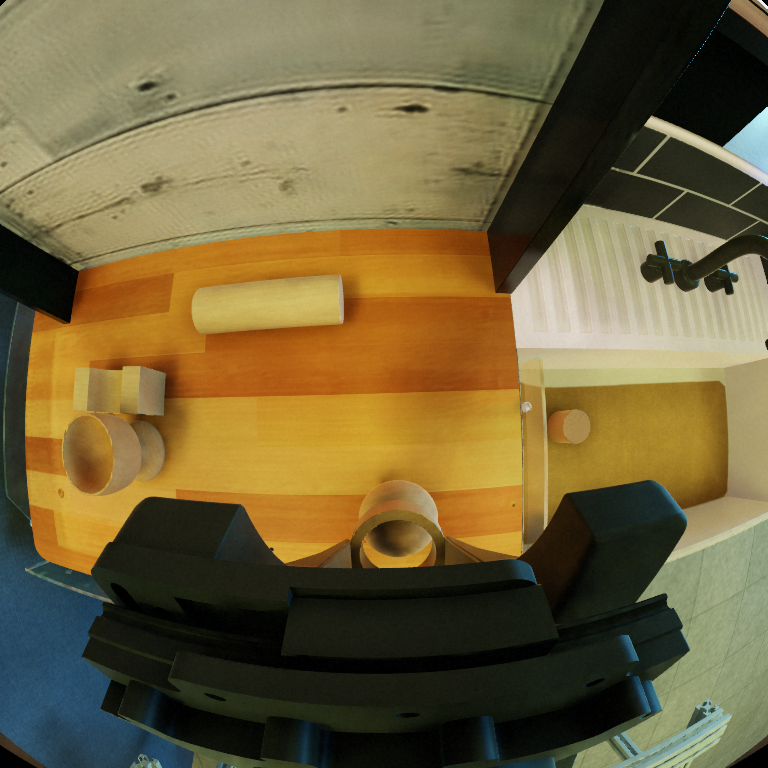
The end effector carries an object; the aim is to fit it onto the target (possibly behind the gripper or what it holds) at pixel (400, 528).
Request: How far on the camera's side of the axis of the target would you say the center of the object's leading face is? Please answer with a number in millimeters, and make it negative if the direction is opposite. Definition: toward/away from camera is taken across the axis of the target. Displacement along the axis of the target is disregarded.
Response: -5.1

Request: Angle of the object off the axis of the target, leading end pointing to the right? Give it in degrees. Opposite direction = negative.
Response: 2.5

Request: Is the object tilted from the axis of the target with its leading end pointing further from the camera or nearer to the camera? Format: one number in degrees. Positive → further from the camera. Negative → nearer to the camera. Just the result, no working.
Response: -3.9
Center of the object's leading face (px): [397, 541]
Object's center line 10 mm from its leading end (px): [397, 550]
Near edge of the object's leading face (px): [389, 500]
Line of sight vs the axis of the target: 16.0 degrees
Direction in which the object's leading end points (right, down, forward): [0.02, 0.04, 1.00]
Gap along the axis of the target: 3.2 mm
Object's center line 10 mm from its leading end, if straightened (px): [398, 548]
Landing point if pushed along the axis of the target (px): [397, 539]
